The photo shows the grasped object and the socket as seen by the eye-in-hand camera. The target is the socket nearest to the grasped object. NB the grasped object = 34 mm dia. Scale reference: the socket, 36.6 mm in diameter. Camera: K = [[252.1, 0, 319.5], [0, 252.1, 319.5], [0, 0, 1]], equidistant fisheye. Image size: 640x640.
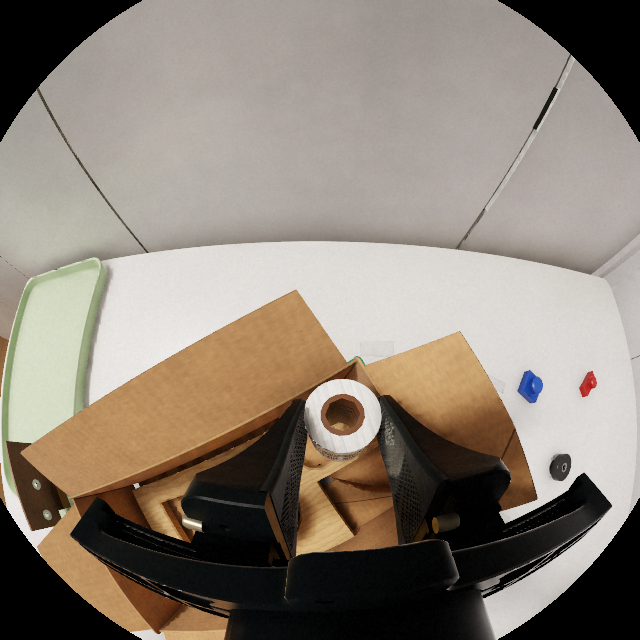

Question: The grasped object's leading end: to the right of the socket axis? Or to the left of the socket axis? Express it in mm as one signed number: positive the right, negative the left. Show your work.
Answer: Leading end at [339, 434], socket at [315, 445]
Gap along the axis ≈ 41.3 mm
Pushed straight in, it lands at [334, 429]
Its miss has a component of 19.7 px to the right
Scale that way ≈ 1.33 px/mm
Offset = 19.7 / 1.33 = 14.8 mm
=> 14.8
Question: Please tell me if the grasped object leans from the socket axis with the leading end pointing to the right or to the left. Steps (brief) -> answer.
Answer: Leading end at [339, 434]
30 mm back along its center line: [341, 422]
If it were straight, that would be at [345, 439]
The difference has a component of 3.8 px to the left
At about 2.06 px/mm, that's 3.8 / 2.06 = 1.8 mm
Its tail end leans asin(1.8 / 30) = 3° that way, so its leading end points to the right
=> Right
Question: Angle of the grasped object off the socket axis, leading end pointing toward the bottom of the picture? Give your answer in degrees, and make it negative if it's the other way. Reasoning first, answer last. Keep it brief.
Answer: Leading end at [339, 434]
30 mm back along its center line: [341, 422]
If it were straight, that would be at [345, 439]
The difference has a component of 16.3 px toward the top of the picture
At about 2.0 px/mm, that's 16.3 / 2.0 = 8.2 mm
Its tail end leans asin(8.2 / 30) = 16° that way, so its leading end points toward the bottom of the picture
=> 16
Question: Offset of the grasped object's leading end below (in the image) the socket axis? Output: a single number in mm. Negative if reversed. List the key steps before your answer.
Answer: Leading end at [339, 434], socket at [315, 445]
Gap along the axis ≈ 41.3 mm
Pushed straight in, it lands at [334, 429]
Its miss has a component of 15.1 px toward the top of the picture
Scale that way ≈ 1.28 px/mm
Offset = 15.1 / 1.28 = 11.8 mm
=> -11.8
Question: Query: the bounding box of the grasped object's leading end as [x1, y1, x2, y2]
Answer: [311, 408, 368, 461]
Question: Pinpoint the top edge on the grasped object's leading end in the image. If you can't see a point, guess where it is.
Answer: [339, 407]
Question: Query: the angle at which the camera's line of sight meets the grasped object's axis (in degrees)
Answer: 11°
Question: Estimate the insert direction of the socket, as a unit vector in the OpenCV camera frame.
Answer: [-0.02, 0.36, 0.93]
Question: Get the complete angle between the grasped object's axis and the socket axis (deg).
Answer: 16°
